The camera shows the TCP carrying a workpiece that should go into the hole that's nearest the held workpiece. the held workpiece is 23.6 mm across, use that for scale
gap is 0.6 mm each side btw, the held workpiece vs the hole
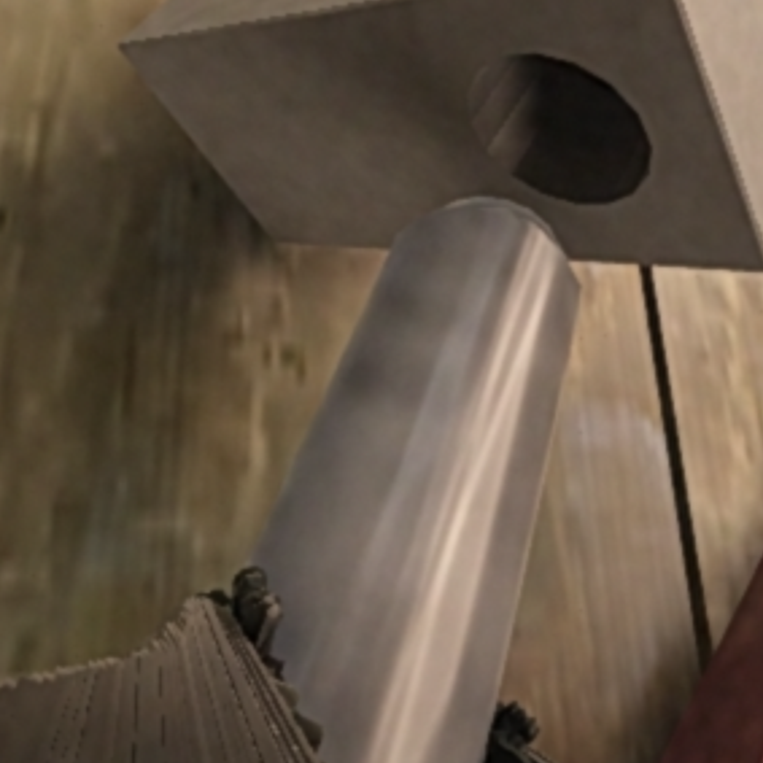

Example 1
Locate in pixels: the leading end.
x=497, y=240

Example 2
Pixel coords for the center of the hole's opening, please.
x=556, y=134

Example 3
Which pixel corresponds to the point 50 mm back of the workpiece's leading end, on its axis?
x=367, y=636

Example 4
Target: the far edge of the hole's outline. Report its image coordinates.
x=526, y=185

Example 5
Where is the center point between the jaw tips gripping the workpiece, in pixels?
x=313, y=729

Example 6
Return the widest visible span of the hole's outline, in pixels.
199 px

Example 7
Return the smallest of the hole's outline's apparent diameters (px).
129 px

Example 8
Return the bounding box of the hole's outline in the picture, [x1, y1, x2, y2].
[467, 53, 651, 204]

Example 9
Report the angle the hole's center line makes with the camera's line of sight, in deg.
50 degrees

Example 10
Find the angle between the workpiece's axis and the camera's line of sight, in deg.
45 degrees

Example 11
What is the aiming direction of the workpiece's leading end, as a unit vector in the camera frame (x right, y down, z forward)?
[0.23, -0.66, 0.72]

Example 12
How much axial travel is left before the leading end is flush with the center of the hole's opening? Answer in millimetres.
13 mm

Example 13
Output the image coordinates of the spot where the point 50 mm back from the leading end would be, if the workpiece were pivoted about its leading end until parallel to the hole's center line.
x=269, y=622

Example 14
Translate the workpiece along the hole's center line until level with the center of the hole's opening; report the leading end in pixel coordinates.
x=538, y=171

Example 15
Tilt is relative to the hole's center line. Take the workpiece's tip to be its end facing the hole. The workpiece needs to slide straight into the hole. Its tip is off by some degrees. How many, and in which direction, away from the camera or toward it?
13 degrees, away from the camera.

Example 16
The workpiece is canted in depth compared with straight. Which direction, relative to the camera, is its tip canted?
Away from the camera

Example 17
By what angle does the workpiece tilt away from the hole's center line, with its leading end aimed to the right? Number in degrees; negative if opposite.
-9

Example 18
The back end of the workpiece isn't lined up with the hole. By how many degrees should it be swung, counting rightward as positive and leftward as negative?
-9°

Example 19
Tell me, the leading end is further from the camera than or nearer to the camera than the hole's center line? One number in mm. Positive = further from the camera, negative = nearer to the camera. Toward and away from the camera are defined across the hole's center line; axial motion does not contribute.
9

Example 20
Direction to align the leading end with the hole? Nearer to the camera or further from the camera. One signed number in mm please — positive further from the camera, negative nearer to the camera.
-9
